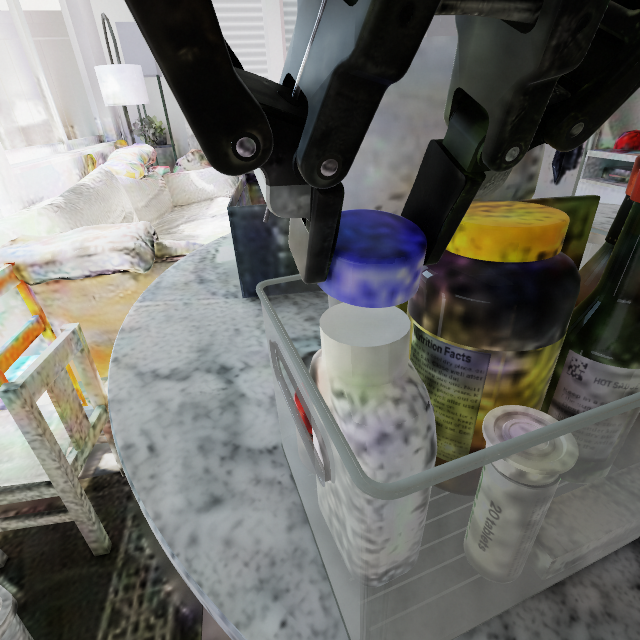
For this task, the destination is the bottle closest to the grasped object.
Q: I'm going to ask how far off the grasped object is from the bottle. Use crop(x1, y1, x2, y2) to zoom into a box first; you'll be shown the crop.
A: crop(250, 160, 480, 390)
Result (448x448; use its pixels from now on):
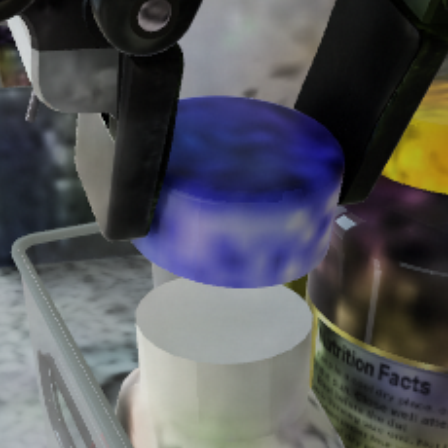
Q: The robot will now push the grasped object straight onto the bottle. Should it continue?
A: No. Swing the grasped object's top 5° left and 9° away from the camera, pivoting on its lower end. Then slide it straight on.
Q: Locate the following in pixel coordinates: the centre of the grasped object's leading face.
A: (225, 225)
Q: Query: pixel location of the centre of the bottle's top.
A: (223, 312)
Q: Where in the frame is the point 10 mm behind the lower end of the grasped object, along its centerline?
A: (231, 178)
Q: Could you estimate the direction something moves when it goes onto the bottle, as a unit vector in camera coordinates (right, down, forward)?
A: [0.04, 0.87, 0.49]
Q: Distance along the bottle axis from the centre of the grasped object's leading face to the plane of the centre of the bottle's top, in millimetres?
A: 18.7 mm
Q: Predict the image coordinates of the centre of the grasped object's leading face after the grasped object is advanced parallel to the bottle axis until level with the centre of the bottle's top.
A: (223, 312)
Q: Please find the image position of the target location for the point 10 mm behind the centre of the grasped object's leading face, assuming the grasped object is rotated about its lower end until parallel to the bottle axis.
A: (226, 174)
